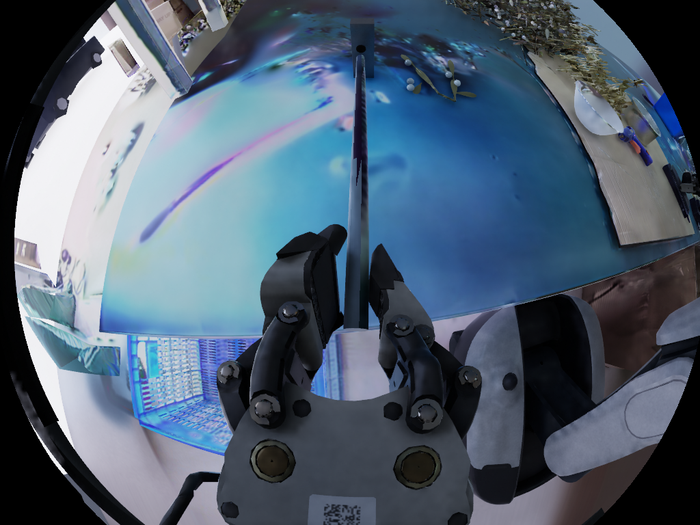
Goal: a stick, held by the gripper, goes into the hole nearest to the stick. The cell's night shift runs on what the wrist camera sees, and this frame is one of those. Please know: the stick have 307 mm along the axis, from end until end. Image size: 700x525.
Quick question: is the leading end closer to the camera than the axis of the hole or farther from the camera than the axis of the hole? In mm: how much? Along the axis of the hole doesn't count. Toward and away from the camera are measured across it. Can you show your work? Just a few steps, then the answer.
Leading end at (360, 58), hole at (361, 48)
Gap along the axis ≈ 13.5 mm
Pushed straight in, it lands at (360, 53)
Its miss has a component of 4.7 px farther from the camera
Scale that way ≈ 0.62 px/mm
Offset = 4.7 / 0.62 = 7.6 mm
=> Farther, 7.6 mm
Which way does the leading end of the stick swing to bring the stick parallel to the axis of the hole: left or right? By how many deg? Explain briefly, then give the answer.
Leading end at (360, 58)
50 mm back along its center line: (360, 71)
If it were straight, that would be at (359, 78)
The difference has a component of 0.7 px right
At about 0.92 px/mm, that's 0.7 / 0.92 = 0.8 mm
Its rear end leans asin(0.8 / 50) = 1° that way, so its leading end points left
=> Right, 1°
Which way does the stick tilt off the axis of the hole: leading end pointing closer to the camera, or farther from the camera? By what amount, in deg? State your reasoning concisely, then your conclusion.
If it were straight, the stick would be seen about 29° from end-on
It's seen about 19° from end-on
Its rear end leans 29 - 19 = 10° closer to the camera, so its leading end points farther from the camera
=> Farther, 10°
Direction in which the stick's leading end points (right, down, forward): [0.03, -0.92, 0.40]
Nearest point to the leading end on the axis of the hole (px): (360, 53)
